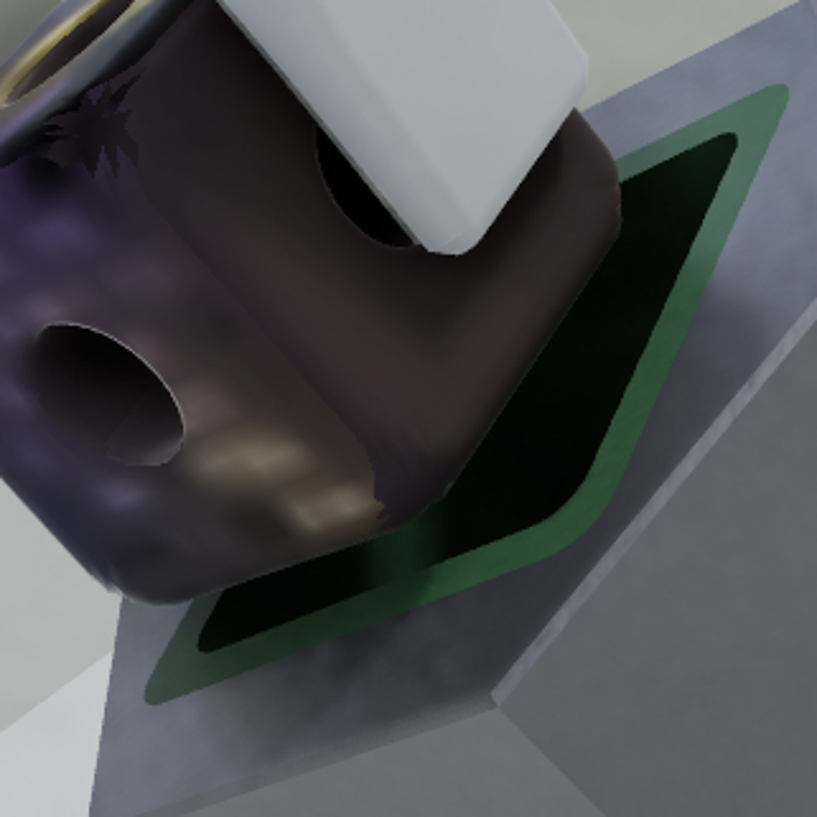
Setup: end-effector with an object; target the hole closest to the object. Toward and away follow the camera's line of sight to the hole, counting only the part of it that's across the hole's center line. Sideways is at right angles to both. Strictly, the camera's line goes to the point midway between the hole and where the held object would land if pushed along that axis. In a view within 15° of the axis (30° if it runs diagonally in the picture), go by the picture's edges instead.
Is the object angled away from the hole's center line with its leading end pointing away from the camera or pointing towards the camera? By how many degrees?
3 degrees towards
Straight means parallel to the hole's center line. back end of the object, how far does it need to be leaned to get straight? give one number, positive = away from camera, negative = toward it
-3°
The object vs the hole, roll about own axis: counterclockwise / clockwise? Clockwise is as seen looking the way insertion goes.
clockwise
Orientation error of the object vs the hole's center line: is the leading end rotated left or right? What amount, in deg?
3 degrees left
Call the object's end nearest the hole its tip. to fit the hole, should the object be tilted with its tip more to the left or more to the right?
right
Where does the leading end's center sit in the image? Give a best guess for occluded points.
(396, 414)
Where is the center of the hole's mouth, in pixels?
(469, 388)
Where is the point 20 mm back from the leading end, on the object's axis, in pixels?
(210, 200)
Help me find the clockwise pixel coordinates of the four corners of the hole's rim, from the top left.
(390, 292), (749, 119), (570, 511), (182, 663)
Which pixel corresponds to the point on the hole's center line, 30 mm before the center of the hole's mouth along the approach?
(175, 81)
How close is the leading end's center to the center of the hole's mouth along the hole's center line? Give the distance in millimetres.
1.8 mm
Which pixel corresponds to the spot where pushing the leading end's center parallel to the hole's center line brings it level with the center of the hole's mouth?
(413, 431)
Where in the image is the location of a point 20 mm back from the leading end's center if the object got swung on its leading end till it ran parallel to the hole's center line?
(201, 213)
